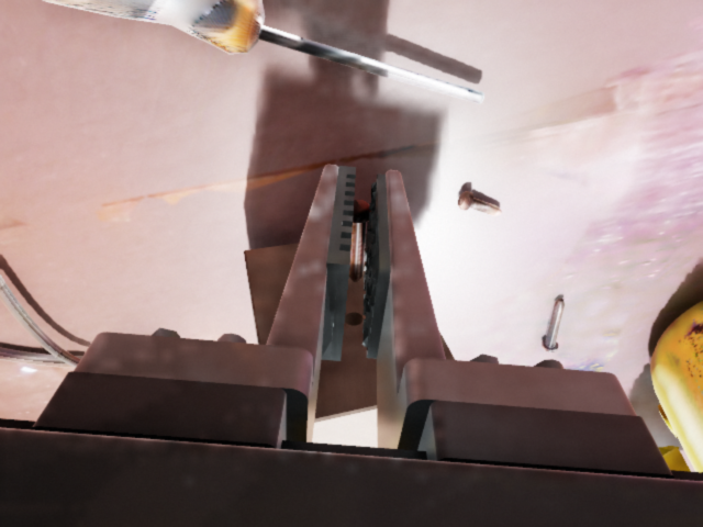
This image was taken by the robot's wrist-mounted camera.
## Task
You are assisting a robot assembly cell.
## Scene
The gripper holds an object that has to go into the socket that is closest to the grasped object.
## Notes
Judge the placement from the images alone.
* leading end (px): (355, 279)
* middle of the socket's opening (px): (353, 318)
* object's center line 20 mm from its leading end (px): (357, 219)
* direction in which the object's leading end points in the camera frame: [-0.02, 0.76, 0.65]
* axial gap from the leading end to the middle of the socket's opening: 13 mm
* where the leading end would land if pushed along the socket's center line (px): (354, 314)

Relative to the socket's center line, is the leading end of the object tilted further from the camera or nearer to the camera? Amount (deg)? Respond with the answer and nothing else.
further, 1°

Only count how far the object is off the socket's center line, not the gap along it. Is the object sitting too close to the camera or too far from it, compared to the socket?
Too far

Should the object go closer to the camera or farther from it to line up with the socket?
Closer

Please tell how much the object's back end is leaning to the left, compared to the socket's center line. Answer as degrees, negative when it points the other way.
0
